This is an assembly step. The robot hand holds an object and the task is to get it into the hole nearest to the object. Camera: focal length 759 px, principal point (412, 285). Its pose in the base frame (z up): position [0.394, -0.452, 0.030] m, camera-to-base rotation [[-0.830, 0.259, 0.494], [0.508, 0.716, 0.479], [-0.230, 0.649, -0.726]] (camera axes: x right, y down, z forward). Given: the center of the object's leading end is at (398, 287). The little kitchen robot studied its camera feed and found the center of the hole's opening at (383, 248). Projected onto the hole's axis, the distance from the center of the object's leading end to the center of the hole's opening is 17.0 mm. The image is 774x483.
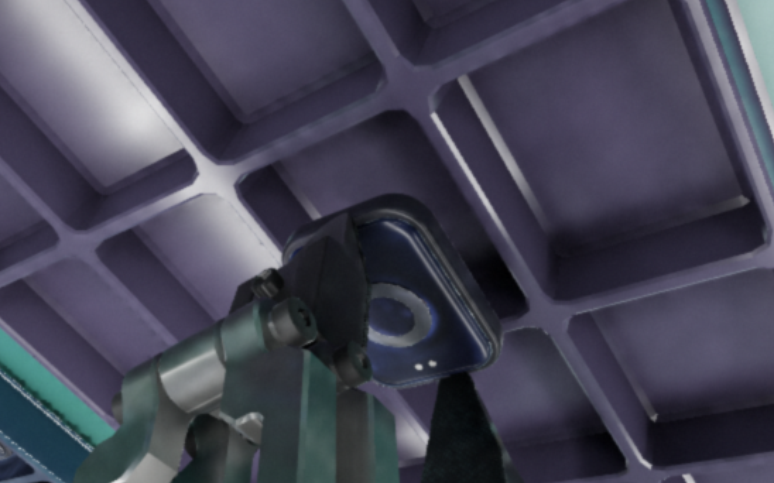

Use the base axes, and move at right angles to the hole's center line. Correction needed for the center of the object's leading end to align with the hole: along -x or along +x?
+x
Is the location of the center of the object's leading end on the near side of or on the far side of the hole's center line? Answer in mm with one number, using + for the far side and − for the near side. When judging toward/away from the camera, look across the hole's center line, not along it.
-5.2
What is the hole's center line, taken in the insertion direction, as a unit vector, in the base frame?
[0.00, 0.00, -1.00]
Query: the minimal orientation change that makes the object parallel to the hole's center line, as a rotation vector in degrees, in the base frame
[0, 2, 0]
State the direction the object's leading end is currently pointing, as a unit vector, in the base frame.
[0.03, 0.00, -1.00]
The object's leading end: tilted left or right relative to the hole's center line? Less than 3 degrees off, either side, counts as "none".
none
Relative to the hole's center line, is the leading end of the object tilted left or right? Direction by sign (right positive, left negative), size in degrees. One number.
-1
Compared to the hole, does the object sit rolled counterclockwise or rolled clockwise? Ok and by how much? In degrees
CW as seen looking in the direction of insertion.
1 degree clockwise
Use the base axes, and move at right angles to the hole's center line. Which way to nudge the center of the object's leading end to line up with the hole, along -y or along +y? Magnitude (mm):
2.1 mm -y
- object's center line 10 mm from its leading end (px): (389, 315)
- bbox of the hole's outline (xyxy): [226, 100, 536, 357]
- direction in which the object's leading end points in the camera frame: [0.20, -0.64, 0.74]
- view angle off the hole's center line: 42 degrees
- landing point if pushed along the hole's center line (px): (414, 245)
